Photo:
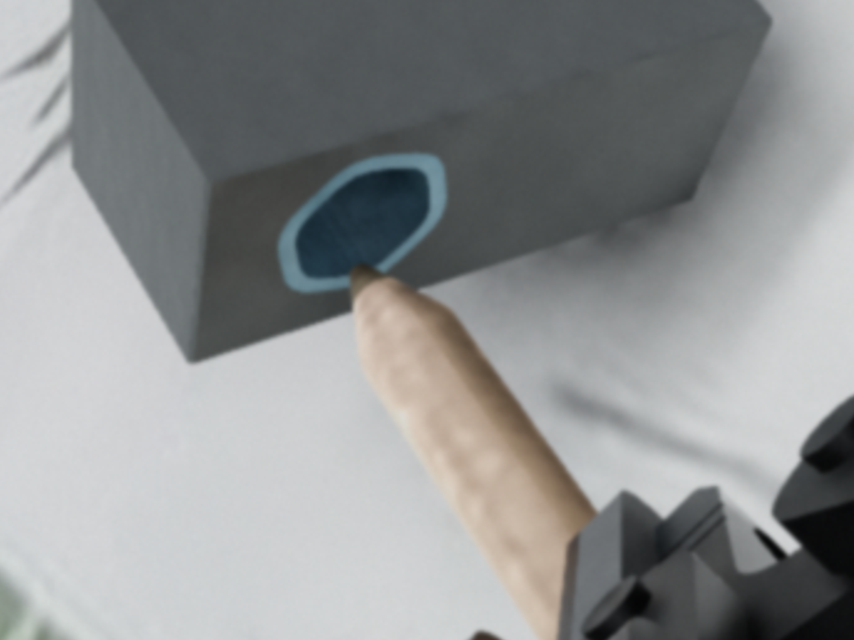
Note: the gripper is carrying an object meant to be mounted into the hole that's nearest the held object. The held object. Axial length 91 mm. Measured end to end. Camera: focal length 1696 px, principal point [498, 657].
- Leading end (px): [359, 272]
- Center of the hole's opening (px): [364, 224]
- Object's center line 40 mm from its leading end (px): [530, 520]
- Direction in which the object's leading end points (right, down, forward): [-0.46, -0.73, 0.51]
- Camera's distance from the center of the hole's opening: 19.3 cm
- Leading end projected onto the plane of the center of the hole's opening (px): [346, 251]
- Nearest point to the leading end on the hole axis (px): [377, 246]
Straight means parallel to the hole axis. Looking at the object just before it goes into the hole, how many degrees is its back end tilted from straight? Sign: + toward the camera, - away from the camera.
+13°
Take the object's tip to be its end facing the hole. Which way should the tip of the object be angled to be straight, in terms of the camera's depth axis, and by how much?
Toward the camera, 13°
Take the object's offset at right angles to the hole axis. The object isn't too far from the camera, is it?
Yes, it is.
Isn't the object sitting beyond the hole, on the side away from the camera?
Yes
